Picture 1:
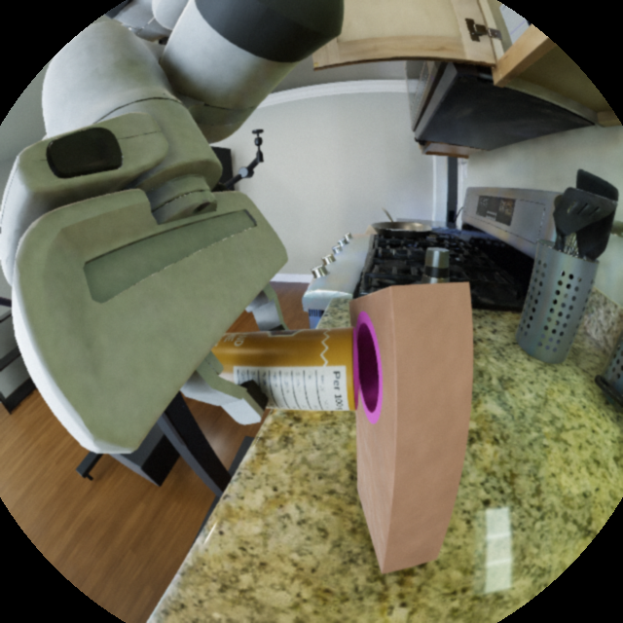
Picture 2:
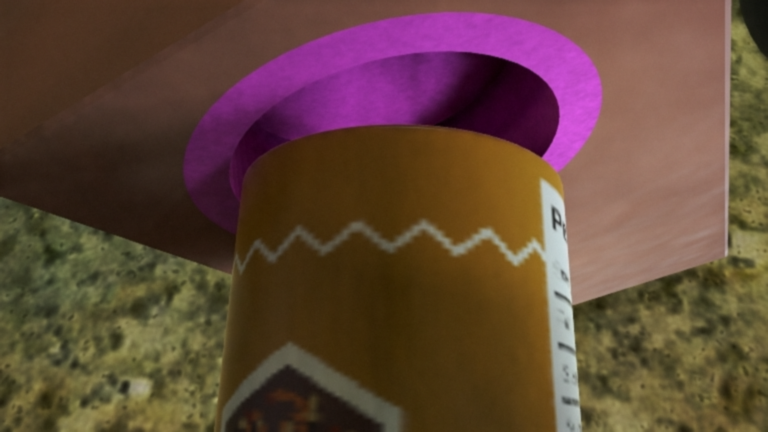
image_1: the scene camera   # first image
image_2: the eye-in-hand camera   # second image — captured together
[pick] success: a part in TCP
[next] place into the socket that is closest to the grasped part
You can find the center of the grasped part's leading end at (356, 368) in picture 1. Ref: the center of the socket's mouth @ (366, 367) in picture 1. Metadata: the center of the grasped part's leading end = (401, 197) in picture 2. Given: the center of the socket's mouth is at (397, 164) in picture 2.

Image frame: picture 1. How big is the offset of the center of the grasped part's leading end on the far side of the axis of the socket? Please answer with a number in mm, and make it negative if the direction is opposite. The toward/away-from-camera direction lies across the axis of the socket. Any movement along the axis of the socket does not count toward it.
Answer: 0.5

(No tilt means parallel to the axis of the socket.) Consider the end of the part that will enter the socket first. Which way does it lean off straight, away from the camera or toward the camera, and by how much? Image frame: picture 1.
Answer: Toward the camera, 13°

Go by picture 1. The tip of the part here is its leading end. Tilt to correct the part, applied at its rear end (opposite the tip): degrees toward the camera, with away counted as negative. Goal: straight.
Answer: 13°
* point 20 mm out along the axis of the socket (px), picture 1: (331, 371)
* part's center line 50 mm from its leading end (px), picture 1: (274, 369)
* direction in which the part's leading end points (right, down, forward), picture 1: [0.97, -0.07, -0.23]
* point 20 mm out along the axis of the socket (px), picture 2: (425, 281)
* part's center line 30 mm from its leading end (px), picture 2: (397, 398)
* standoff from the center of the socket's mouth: 5.7 mm
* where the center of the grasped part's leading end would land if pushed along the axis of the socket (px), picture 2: (394, 165)
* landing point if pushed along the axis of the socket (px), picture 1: (366, 367)
